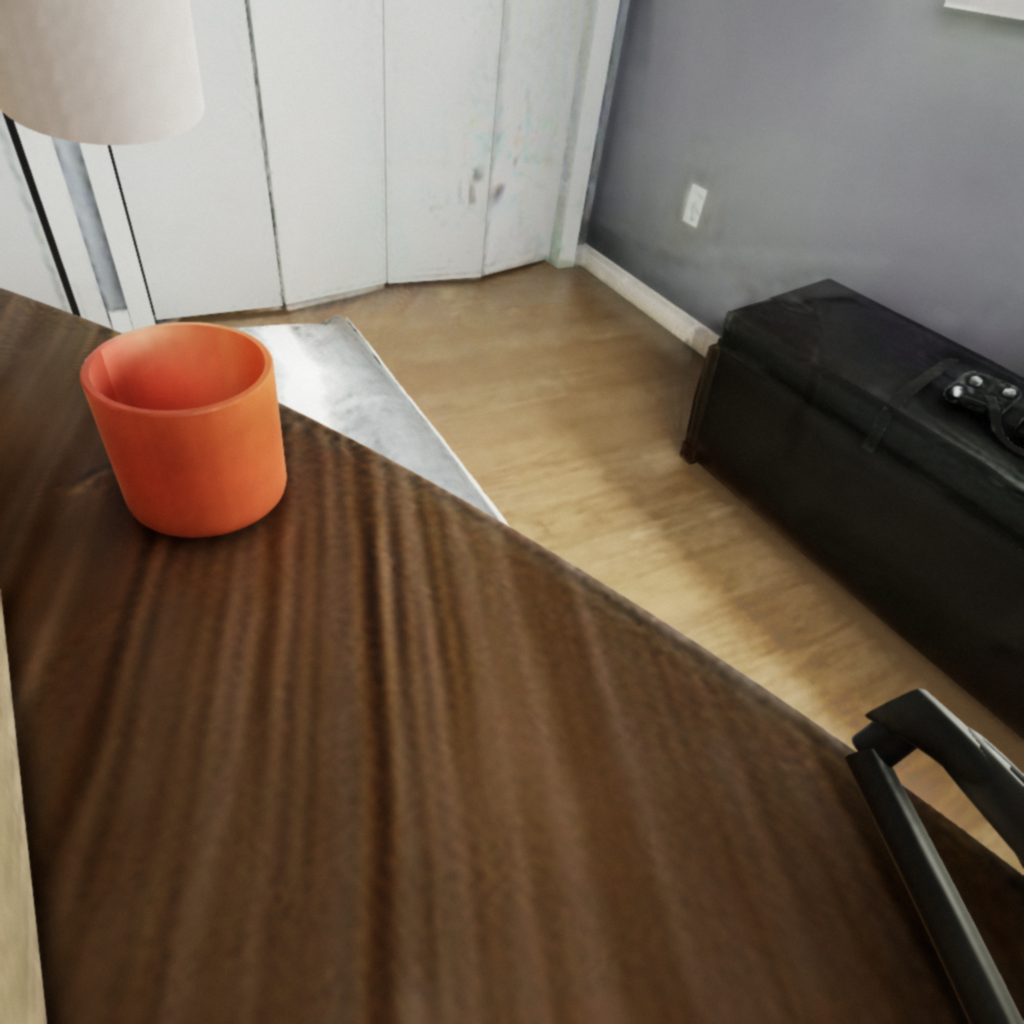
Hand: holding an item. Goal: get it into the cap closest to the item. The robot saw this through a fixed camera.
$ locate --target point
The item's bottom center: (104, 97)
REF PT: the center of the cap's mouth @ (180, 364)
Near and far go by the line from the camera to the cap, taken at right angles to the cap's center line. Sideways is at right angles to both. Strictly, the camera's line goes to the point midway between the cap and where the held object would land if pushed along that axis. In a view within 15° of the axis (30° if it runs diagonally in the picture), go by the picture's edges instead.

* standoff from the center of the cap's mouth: 32.1 mm
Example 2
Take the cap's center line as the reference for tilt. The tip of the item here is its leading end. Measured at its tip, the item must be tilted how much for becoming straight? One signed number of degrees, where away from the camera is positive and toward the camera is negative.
-11°
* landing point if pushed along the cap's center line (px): (161, 327)
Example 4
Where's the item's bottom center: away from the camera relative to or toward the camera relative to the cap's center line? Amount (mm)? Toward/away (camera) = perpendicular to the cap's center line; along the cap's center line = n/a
away, 11.5 mm
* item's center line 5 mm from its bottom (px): (92, 53)
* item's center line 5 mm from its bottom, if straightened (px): (92, 50)
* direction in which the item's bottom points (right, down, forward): [-0.21, 0.58, 0.78]
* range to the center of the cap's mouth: 11.3 cm
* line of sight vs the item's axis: 66 deg
